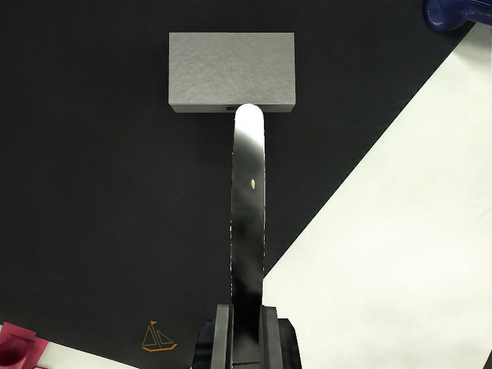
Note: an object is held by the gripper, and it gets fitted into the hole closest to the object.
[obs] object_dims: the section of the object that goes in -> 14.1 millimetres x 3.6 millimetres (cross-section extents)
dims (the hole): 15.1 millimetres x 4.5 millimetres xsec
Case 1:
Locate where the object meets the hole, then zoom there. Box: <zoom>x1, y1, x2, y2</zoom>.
<zoom>180, 20, 350, 190</zoom>
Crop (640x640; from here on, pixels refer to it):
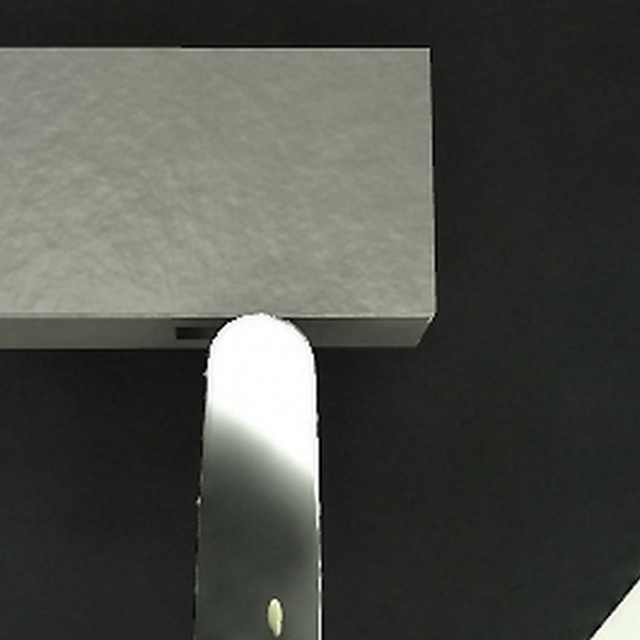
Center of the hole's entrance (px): (236, 333)
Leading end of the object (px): (260, 318)
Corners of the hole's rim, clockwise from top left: (173, 326), (298, 326), (296, 339), (175, 339)
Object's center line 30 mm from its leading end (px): (258, 579)
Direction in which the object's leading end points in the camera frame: [0.01, -1.00, -0.04]
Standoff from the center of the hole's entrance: 1.2 mm
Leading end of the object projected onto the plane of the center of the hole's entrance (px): (260, 308)
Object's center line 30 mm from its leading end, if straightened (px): (263, 578)
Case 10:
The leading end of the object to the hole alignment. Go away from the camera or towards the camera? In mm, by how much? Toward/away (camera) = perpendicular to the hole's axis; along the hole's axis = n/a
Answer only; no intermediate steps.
Away, 7.9 mm
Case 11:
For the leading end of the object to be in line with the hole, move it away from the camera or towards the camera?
Away
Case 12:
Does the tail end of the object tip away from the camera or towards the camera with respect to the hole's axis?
Away
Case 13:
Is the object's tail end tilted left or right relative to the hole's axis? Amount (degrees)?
Left, 1.0°
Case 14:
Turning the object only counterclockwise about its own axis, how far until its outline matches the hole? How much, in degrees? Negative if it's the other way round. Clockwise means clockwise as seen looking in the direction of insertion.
+5.8
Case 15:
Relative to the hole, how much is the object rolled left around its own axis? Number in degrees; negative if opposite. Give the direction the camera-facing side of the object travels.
-5.8
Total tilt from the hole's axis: 6.1°
